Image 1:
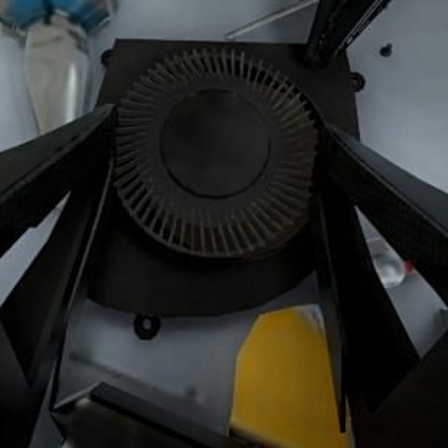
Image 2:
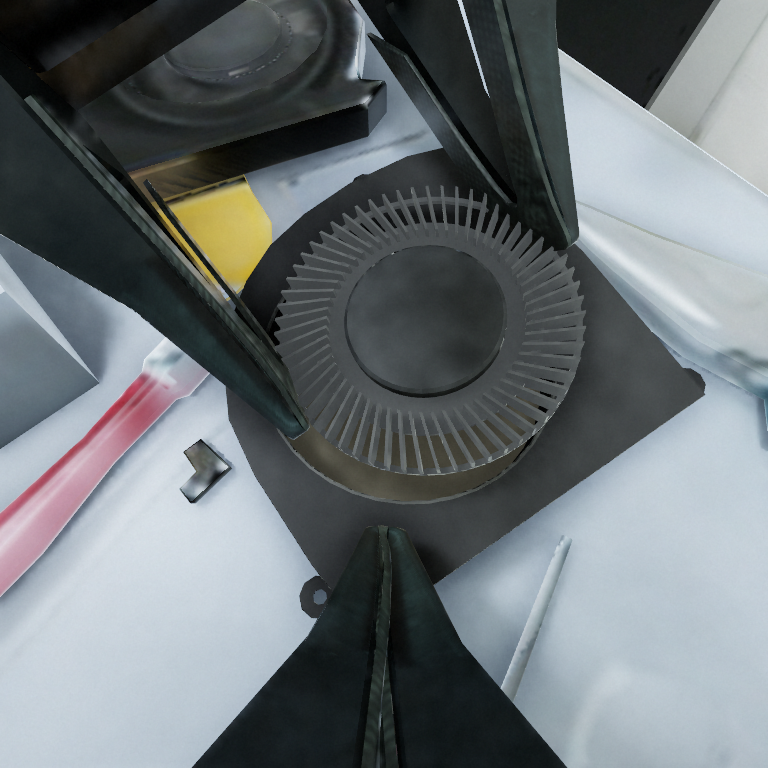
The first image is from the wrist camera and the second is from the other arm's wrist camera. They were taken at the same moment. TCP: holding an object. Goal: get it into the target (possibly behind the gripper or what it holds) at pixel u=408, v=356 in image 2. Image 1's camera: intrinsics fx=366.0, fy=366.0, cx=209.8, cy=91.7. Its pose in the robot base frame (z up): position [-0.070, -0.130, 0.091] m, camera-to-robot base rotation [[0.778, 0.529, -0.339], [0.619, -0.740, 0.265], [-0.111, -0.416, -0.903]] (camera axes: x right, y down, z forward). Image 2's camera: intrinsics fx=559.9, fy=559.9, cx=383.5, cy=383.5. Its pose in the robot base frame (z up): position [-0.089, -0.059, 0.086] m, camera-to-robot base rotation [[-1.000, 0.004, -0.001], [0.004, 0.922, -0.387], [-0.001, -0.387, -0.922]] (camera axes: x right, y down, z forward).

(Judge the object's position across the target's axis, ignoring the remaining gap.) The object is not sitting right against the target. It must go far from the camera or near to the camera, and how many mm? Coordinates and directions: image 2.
Near to the camera, by 3.1 mm.

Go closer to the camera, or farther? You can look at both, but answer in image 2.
Closer.

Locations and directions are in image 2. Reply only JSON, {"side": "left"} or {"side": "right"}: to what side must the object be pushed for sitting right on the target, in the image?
{"side": "left"}

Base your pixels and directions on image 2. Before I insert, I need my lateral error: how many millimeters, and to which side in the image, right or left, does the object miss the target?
2.8 mm, right

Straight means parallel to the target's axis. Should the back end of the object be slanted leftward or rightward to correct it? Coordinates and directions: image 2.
It should be slanted rightward.

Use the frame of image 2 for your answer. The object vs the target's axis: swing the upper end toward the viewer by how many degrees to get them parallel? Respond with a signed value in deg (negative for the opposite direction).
-5

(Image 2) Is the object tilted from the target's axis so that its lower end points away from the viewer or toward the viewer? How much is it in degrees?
away, 5°
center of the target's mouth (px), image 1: (230, 151)
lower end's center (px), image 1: (214, 144)
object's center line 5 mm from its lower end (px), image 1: (215, 140)
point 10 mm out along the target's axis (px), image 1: (228, 142)
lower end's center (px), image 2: (425, 326)
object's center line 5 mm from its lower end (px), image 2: (423, 315)
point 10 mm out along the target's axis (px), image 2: (410, 333)
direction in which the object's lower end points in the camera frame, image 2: [0.15, 0.32, 0.94]
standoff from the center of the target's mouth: 8.1 mm
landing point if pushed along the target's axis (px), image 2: (423, 344)
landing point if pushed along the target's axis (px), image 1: (217, 152)
